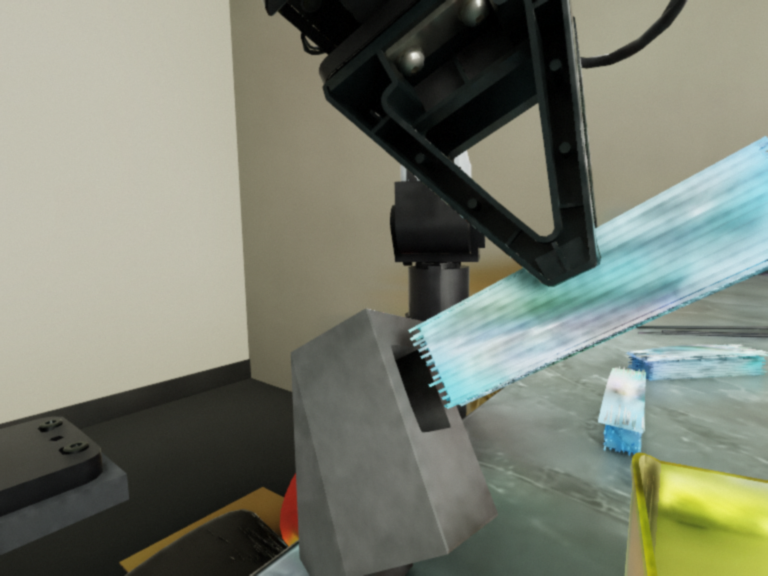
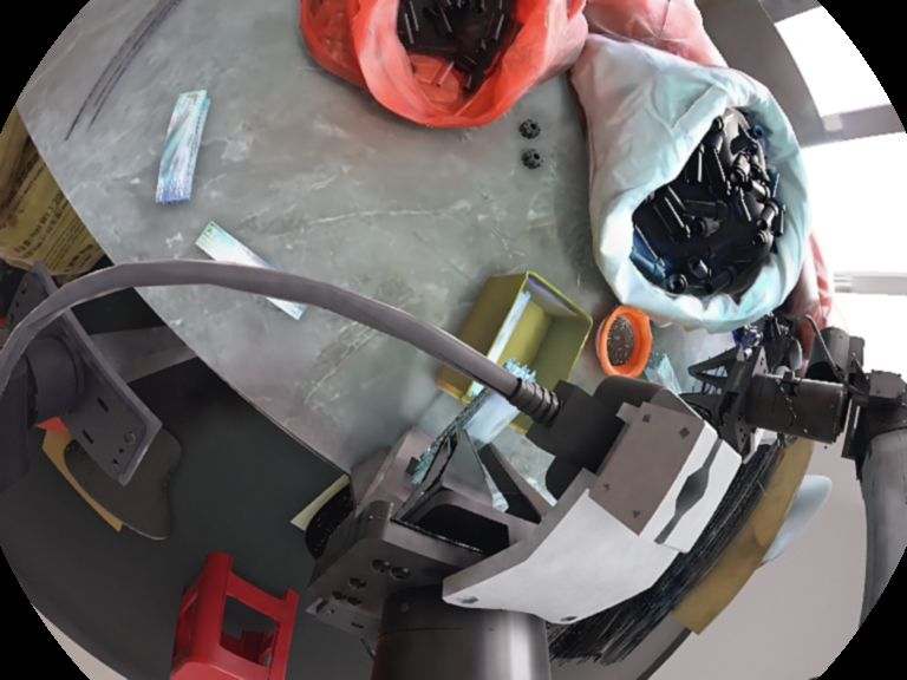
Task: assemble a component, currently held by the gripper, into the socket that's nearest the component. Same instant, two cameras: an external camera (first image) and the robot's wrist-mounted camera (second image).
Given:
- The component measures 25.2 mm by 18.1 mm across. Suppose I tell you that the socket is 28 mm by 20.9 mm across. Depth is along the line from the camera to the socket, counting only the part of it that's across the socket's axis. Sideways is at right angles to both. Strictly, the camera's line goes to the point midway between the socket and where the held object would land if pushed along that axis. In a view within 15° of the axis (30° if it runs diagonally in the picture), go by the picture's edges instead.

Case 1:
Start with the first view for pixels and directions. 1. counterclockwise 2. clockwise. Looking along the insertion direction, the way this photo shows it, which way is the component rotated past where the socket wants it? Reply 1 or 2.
1
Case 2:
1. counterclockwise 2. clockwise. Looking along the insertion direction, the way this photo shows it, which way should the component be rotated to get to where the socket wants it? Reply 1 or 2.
2
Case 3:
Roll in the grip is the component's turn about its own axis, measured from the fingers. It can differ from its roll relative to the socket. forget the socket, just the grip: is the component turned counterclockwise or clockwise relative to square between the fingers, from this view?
clockwise
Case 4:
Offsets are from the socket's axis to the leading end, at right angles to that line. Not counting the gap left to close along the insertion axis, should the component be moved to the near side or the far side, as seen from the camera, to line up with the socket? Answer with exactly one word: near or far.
far
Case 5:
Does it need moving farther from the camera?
Yes.
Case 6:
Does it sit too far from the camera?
No.
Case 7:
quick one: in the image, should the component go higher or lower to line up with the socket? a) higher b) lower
b
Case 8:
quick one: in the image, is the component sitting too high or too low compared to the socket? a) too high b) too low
a
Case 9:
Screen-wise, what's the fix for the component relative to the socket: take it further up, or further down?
Take it further down on the screen.
